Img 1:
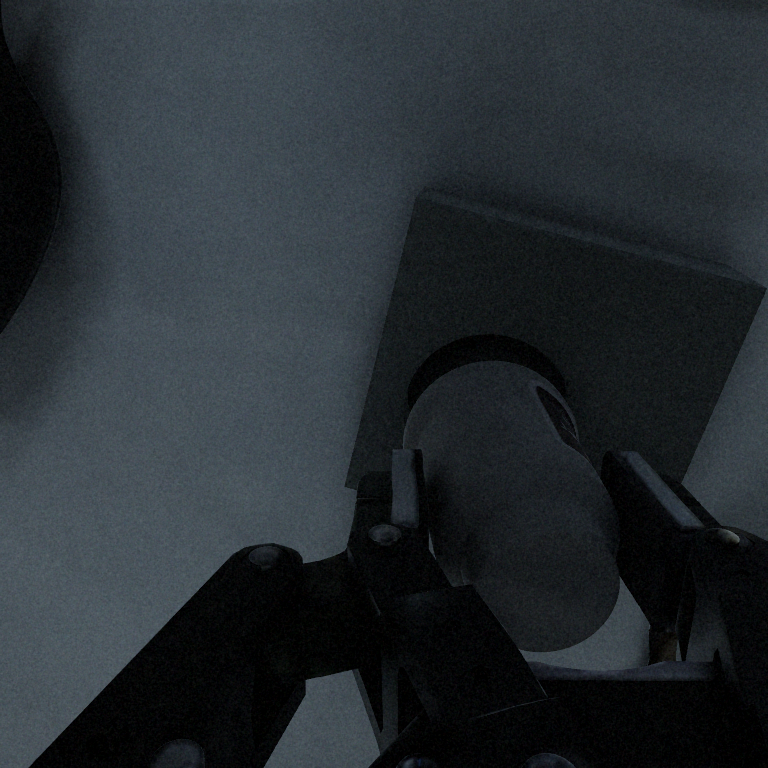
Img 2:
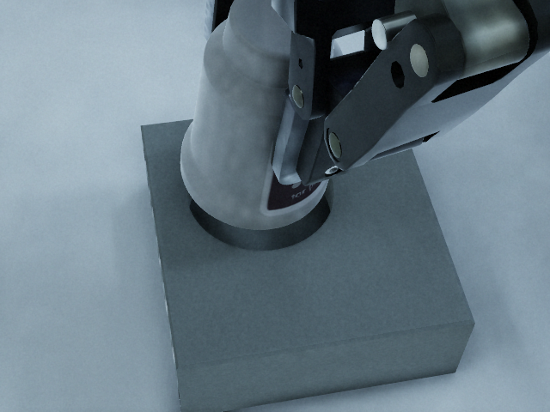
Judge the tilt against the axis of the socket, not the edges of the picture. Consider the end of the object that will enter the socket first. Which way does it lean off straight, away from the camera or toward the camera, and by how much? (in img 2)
Away from the camera, 5°
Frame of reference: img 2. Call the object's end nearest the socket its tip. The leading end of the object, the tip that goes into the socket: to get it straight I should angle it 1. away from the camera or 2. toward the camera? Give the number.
2
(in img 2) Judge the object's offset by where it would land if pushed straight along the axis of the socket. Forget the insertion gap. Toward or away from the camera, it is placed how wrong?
Too much toward the camera
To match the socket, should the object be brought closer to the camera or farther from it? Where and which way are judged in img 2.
Farther
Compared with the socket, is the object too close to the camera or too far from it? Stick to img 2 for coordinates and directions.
Too close
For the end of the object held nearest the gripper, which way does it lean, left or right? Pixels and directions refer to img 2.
right
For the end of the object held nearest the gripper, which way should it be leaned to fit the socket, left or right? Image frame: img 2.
left
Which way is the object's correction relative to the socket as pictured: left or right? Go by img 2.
Right
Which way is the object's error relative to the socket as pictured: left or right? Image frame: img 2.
Left
